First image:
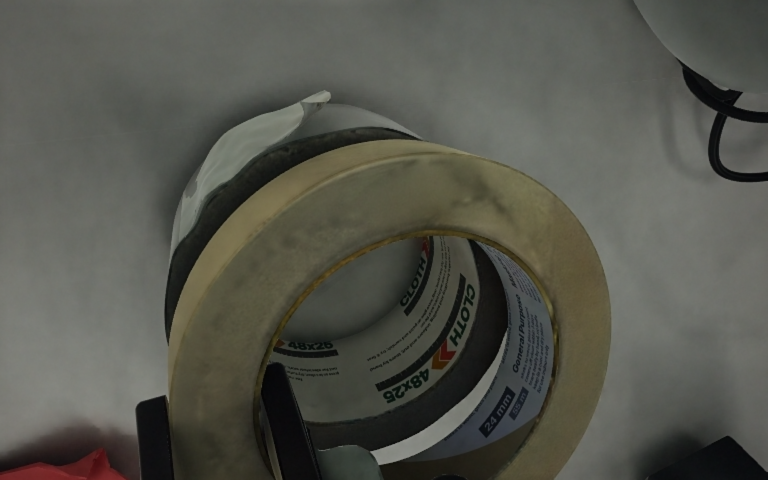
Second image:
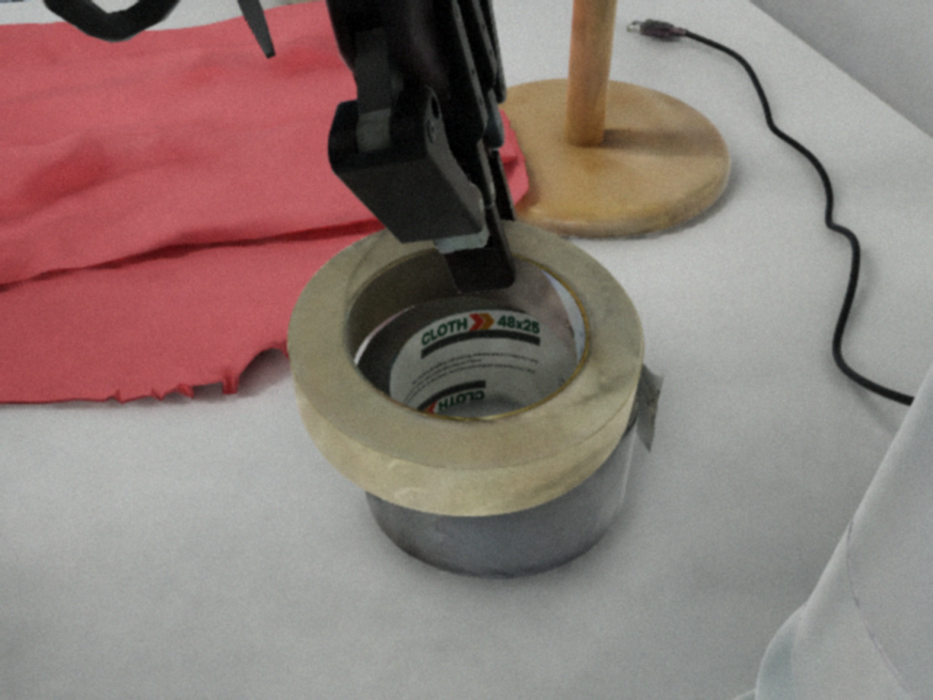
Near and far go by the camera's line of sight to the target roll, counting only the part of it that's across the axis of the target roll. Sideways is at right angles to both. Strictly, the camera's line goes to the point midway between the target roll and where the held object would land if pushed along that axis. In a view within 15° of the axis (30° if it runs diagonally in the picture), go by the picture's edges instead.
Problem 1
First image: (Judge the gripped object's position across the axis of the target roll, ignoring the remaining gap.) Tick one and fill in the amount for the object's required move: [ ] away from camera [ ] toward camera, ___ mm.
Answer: Toward camera, 12 mm

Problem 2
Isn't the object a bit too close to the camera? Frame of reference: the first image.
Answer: No

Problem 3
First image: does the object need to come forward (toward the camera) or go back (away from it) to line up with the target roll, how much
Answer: forward, 12 mm

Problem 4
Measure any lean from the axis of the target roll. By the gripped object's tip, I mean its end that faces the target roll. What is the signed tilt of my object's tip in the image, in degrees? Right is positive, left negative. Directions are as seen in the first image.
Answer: -5.0°

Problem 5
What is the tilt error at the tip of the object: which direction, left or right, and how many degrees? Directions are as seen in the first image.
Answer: Left, 5.0°

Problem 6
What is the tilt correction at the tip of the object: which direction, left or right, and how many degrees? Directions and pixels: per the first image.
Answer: Right, 5.0°

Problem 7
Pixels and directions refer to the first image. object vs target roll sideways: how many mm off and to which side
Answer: 2 mm, right

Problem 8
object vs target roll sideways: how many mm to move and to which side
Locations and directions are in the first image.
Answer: 2 mm, left

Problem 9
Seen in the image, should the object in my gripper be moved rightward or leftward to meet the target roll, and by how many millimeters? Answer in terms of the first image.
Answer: Leftward, 2 mm

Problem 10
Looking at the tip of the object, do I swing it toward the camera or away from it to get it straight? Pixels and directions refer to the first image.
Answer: Toward

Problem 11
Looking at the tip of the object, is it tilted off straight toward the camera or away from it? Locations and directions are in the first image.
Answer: Away
